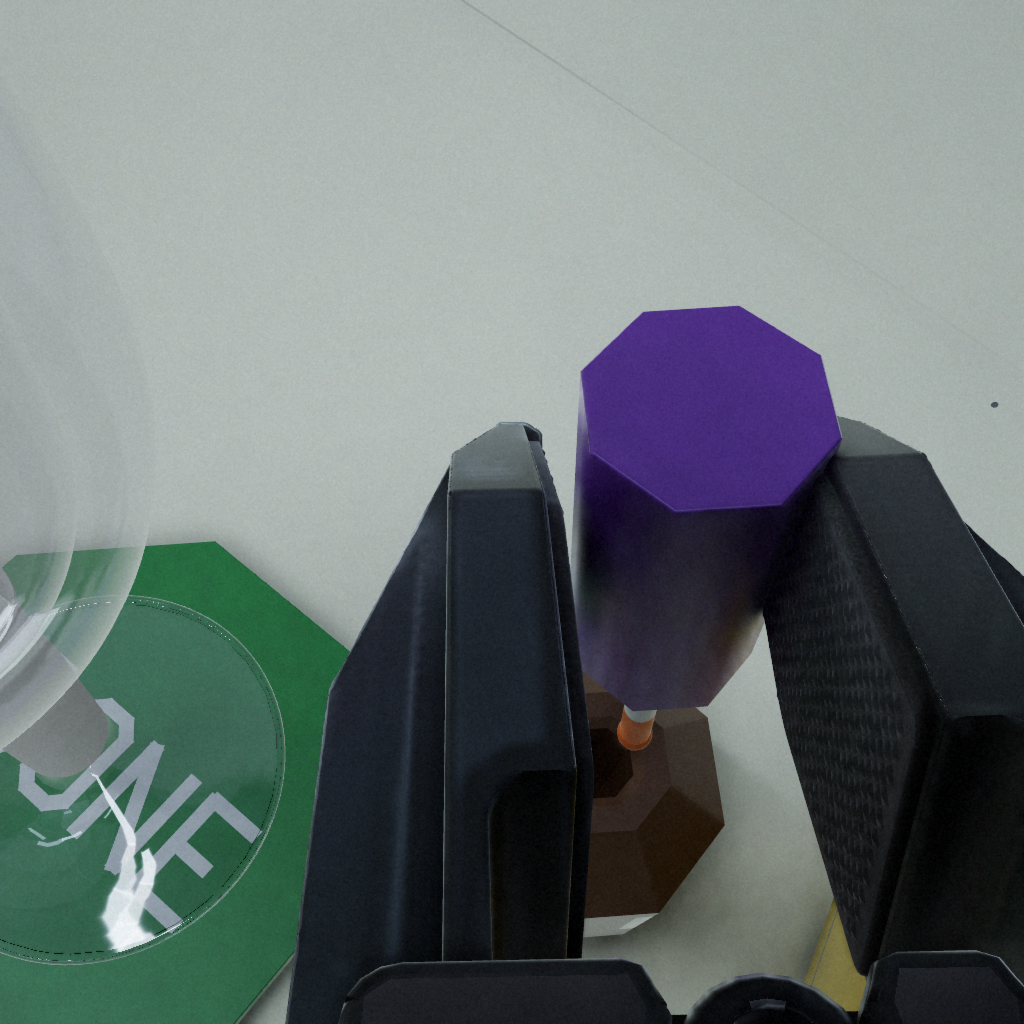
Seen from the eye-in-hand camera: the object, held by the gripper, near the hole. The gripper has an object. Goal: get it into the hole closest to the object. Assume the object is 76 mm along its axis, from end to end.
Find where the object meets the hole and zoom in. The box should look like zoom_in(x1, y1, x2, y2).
zoom_in(480, 580, 810, 910)
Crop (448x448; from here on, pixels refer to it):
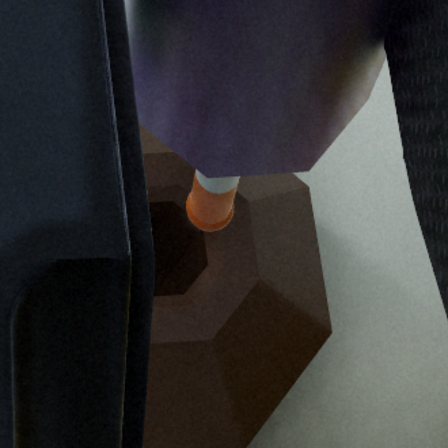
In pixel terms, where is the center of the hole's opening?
(161, 245)
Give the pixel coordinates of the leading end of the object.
(208, 214)
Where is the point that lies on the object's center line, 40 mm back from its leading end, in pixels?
(247, 42)
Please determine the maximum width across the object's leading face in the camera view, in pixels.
45 px
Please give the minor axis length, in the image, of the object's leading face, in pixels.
42 px
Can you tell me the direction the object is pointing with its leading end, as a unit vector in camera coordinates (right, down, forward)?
[0.02, 0.50, 0.87]
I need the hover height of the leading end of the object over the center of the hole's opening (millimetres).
28.9 mm
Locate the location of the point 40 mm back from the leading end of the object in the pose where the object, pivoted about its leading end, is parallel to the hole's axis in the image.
(306, 73)
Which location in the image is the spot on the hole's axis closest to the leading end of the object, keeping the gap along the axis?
(205, 174)
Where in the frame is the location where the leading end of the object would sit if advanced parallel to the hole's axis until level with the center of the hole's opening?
(162, 280)
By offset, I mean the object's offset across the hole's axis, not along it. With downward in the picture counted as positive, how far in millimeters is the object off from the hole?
+4.0 mm
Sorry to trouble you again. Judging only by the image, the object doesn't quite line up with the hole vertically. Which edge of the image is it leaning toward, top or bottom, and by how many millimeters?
Bottom, 4.0 mm
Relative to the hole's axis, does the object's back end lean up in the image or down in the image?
Up
